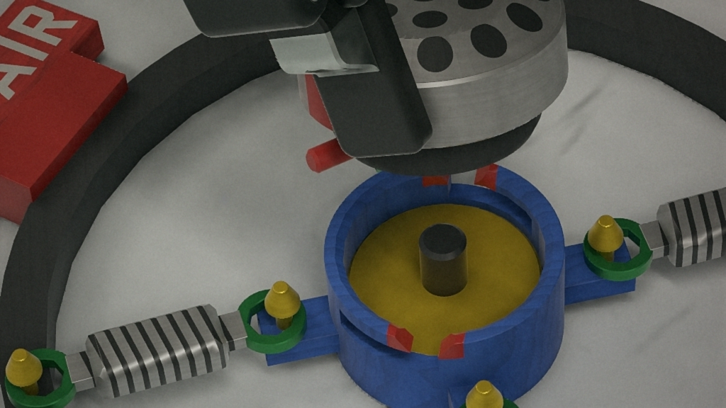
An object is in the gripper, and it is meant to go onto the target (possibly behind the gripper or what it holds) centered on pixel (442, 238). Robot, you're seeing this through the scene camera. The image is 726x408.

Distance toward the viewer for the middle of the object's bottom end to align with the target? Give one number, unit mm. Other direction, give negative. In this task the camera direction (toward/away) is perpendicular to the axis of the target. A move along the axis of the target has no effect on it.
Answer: 0
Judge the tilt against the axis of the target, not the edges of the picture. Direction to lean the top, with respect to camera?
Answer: Toward the camera.
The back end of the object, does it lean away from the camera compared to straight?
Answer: Yes
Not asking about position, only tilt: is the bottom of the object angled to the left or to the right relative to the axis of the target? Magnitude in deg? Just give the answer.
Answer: 1.9 deg right
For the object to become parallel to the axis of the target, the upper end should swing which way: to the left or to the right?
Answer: Right
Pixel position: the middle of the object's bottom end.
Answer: (437, 124)
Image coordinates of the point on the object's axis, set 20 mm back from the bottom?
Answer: (430, 50)
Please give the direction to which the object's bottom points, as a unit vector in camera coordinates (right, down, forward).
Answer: [0.09, 0.84, 0.54]
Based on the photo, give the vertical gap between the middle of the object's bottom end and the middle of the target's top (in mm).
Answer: 44
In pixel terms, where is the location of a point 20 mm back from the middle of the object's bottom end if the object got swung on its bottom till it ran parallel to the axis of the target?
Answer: (434, 67)
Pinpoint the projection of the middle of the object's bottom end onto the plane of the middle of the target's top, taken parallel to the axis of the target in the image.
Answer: (443, 238)
